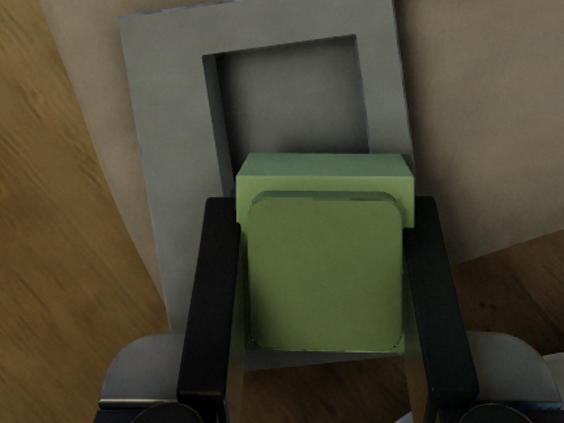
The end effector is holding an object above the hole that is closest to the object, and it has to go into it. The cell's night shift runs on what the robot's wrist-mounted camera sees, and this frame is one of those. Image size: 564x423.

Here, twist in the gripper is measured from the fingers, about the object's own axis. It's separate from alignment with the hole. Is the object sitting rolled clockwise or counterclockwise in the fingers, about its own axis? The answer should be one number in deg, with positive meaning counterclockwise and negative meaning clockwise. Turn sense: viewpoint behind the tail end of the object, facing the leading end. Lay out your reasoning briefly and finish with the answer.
Across its leading end, its midline runs from (249,227) to (401,229)
Square in the fingers, that would run from (249,228) to (401,228)
So it's rolled about 1° clockwise
Answer: -1
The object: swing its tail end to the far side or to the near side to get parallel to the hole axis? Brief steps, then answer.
If it were straight, the object would be seen about 22° from end-on
It's seen about 18° from end-on
Its tail end leans 22 - 18 = 4° to the near side, so its leading end points to the far side
Answer: Far side
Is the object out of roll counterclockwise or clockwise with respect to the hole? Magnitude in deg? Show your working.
Across its leading end, its midline runs from (249,227) to (401,229)
Matched to the hole, that would run from (250,237) to (400,219)
So it's rolled about 8° clockwise
Answer: Clockwise, 8°
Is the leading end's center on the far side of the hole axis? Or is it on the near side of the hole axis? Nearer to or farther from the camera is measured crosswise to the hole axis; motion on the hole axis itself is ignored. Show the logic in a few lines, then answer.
Leading end at (324,228), hole at (289,121)
Gap along the axis ≈ 4.4 mm
Pushed straight in, it lands at (324,220)
Its miss has a component of 94.7 px to the far side
Scale that way ≈ 4.53 px/mm
Offset = 94.7 / 4.53 = 20.9 mm
Answer: Far side
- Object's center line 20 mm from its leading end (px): (324,265)
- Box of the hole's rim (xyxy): [201, 33, 376, 205]
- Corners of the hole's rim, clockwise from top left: (201,55), (356,33), (376,187), (224,205)
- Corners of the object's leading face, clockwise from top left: (248,152), (401,153), (400,304), (249,302)
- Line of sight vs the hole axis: 13°
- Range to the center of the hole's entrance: 13.3 cm
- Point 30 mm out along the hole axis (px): (278,159)
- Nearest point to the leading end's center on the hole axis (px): (287,125)
